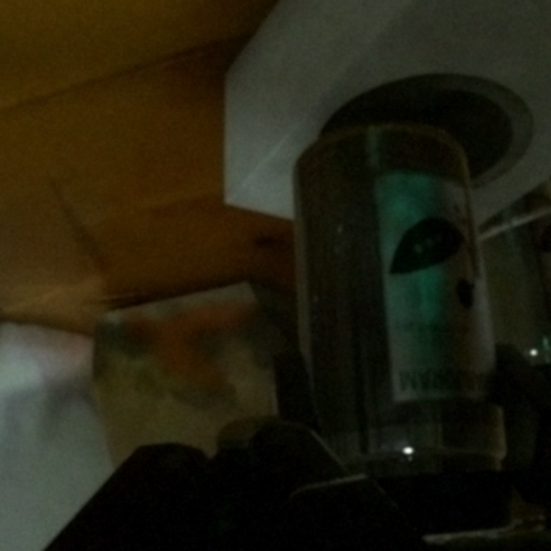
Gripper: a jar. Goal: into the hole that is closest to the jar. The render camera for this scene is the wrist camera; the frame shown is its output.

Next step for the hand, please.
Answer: Tilt the jar's tail end 4 degrees closer to the camera, pivoting on its leading end. Shift the jar 13.0 mm right and 6.9 mm farther from the camera. Then guide it straight in.
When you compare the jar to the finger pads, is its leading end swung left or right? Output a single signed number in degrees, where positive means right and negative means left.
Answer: 0
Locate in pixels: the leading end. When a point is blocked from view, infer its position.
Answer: (378, 164)
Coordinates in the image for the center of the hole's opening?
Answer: (426, 145)
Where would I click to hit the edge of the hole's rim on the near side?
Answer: (420, 89)
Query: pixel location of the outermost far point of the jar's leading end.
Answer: (386, 202)
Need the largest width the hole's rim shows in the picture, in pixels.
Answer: 177 px
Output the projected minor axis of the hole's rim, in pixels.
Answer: 101 px
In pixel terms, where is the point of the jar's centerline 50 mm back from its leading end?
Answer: (397, 358)
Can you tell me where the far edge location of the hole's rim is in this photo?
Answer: (430, 191)
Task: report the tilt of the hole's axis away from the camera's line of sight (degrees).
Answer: 56 degrees
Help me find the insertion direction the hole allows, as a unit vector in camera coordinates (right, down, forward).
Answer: [-0.03, -0.91, 0.42]
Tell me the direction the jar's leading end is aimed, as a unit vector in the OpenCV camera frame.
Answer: [-0.04, -0.93, 0.35]
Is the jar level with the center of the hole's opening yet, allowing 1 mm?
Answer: no
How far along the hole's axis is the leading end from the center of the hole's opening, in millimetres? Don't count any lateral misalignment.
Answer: 8.4 mm
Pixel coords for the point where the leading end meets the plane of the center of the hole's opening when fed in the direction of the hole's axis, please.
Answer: (374, 137)
